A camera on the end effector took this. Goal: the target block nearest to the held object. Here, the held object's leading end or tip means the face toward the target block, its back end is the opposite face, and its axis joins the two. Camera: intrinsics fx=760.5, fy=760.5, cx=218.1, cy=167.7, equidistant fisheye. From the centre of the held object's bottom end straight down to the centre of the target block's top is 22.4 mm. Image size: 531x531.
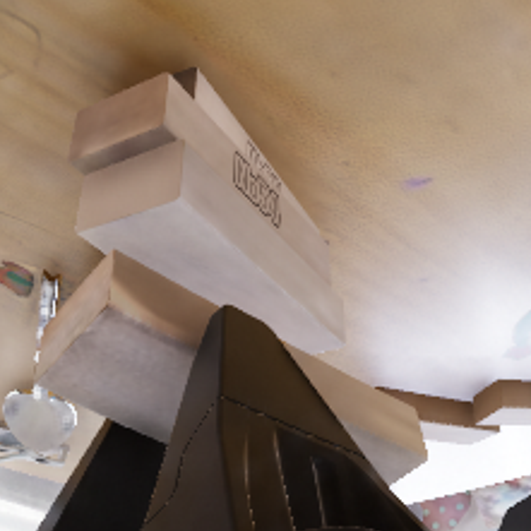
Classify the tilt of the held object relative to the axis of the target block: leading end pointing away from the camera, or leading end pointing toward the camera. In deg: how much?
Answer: away, 20 degrees
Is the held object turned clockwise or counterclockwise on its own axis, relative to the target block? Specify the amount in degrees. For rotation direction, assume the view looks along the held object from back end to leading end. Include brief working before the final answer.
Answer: Across its leading end, its midline runs from (76, 288) to (374, 436)
Matched to the target block, that would run from (129, 248) to (326, 462)
So it's rolled about 20° counterclockwise
So: counterclockwise, 20 degrees
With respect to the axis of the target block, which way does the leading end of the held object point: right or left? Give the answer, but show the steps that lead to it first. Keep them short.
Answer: Leading end at (242, 374)
10 mm back along its center line: (246, 413)
If it were straight, that would be at (241, 422)
The difference has a component of 3.8 px right
At about 5.34 px/mm, that's 3.8 / 5.34 = 0.7 mm
Its back end leans asin(0.7 / 10) = 4° that way, so its leading end points left
So: left
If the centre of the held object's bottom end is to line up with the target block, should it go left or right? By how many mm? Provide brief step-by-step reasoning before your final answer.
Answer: Leading end at (242, 374), target block at (227, 299)
Gap along the axis ≈ 22.4 mm
Pushed straight on, it lands at (244, 274)
Its miss has a component of 17.0 px right
Scale that way ≈ 4.64 px/mm
Offset = 17.0 / 4.64 = 3.7 mm
So: left, 3.7 mm
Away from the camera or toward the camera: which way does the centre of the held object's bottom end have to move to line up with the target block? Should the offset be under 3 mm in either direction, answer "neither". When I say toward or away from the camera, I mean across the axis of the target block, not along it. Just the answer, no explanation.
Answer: away
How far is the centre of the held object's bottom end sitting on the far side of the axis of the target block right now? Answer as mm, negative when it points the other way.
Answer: -11.4
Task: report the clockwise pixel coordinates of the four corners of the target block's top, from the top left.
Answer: (71, 233), (180, 196), (348, 347), (258, 366)
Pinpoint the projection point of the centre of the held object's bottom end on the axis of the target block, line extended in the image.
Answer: (224, 393)
